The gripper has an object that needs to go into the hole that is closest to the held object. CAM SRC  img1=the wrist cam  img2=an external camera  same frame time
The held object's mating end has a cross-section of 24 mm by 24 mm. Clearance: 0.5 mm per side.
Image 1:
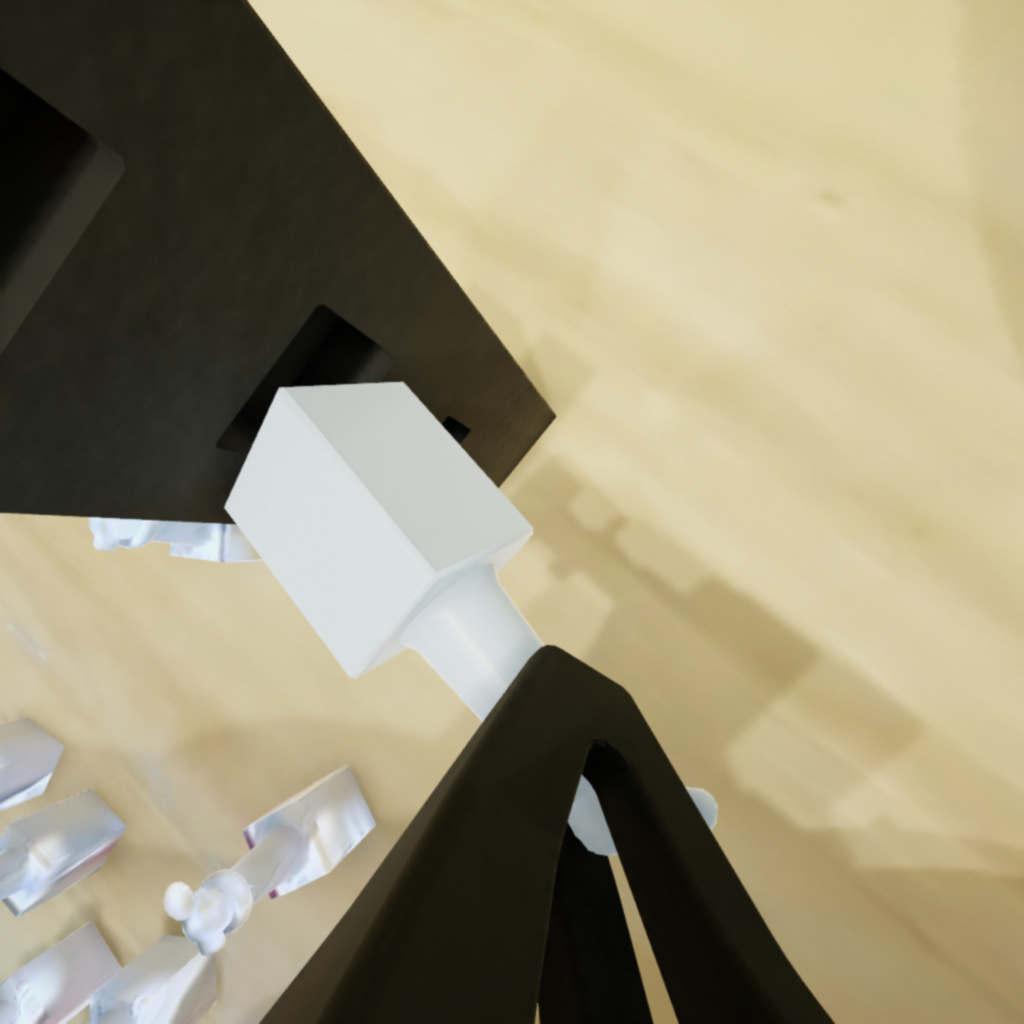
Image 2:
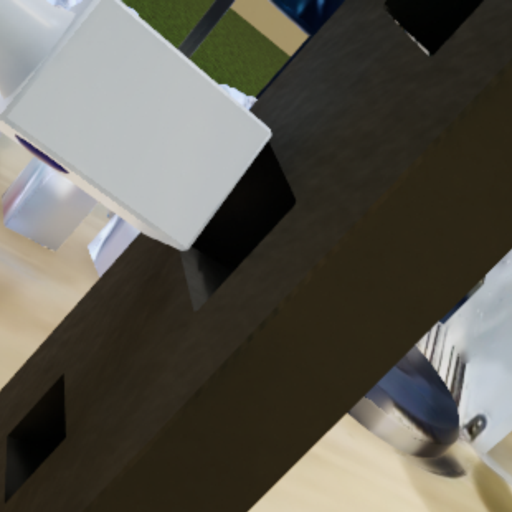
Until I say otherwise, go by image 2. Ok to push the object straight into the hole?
Not yet. Swing the object's rear end 4° down in the image and 6° closer to the camera, pivoting on its leading end. Twist it 24° clockwise, as seen from its rear end. Shift the object 2.4 mm down in the image and 4.3 mm closer to the camera. Then push it straight in.

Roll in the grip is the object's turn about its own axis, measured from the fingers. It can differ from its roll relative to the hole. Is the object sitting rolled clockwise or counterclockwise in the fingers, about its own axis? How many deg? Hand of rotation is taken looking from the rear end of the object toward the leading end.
counterclockwise, 5°

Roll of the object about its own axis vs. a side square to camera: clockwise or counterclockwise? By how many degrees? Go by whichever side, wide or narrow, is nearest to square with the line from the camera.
counterclockwise, 8°
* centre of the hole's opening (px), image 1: (315, 397)
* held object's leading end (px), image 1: (315, 440)
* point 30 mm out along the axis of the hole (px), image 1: (453, 519)
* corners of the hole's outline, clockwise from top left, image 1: (320, 301), (397, 358), (312, 469), (212, 447)
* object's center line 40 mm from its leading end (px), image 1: (479, 641)
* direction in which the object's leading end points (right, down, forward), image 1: [-0.65, -0.73, 0.23]
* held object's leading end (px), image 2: (208, 187)
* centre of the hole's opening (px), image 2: (231, 220)
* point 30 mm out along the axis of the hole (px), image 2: (77, 118)
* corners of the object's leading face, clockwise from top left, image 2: (226, 130), (275, 132), (186, 253), (147, 236)
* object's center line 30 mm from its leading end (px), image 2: (56, 68)
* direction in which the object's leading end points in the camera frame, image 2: [0.67, 0.56, 0.48]
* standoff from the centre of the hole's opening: 5.0 mm
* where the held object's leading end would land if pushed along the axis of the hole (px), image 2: (230, 202)
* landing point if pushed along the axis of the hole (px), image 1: (294, 420)

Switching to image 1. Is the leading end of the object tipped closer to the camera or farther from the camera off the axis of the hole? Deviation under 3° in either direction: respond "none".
none
